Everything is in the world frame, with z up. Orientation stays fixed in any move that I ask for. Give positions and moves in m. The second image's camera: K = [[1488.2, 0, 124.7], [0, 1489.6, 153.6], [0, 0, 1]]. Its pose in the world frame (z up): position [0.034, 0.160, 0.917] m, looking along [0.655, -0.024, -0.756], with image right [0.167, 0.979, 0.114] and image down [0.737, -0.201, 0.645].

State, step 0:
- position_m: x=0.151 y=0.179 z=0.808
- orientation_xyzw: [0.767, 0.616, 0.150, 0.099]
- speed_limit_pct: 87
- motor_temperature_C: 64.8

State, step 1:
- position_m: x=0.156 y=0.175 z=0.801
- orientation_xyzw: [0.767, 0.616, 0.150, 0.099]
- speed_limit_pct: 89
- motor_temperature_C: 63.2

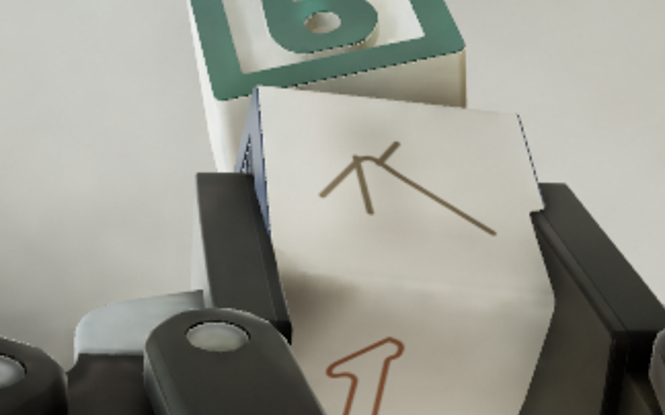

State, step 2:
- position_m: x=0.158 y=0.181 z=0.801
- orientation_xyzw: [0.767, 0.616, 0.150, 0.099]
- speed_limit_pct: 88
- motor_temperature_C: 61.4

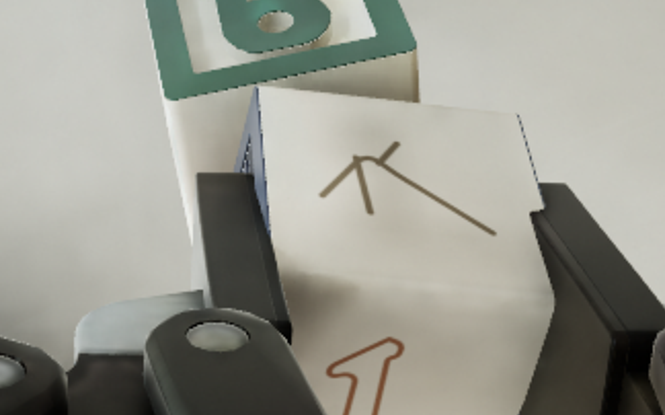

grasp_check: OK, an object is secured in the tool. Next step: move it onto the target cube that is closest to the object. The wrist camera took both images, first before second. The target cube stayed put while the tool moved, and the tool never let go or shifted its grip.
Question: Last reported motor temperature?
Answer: 61.4 C
